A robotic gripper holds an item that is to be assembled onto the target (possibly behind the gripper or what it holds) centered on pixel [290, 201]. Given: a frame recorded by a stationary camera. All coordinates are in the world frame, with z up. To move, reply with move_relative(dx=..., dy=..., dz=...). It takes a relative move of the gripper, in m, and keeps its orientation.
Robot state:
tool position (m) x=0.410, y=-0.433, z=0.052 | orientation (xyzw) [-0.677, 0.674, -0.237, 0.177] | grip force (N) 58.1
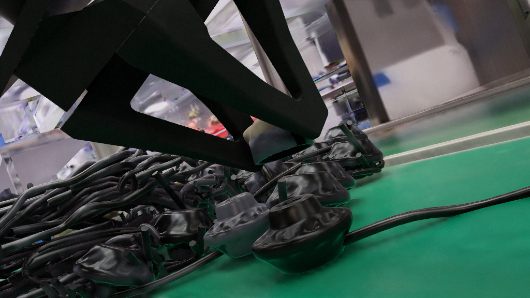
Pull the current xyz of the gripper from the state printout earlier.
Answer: x=0.410, y=-0.433, z=0.052
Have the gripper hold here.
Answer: move_relative(dx=0.000, dy=0.000, dz=0.000)
